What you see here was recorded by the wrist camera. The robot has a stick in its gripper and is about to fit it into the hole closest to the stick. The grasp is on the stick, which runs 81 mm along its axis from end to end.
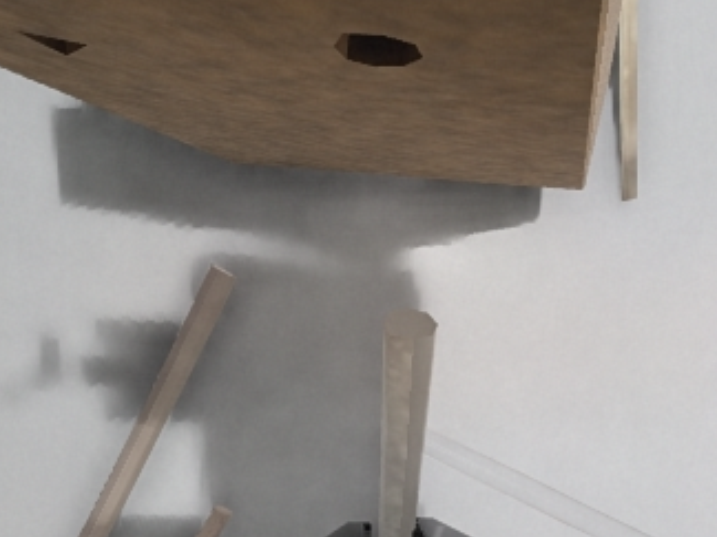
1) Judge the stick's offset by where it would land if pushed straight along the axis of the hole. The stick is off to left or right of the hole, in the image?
Right
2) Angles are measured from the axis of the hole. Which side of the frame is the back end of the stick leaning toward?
Right
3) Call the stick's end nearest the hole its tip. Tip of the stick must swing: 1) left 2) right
2
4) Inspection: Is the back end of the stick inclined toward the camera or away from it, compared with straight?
The back end is inclined 29° away from the camera.
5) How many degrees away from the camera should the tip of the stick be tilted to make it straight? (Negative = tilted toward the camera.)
29°
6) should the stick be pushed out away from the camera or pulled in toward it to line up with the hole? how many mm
pulled in toward the camera, 10.0 mm
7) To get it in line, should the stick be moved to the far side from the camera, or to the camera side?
To the camera side, 10.0 mm.
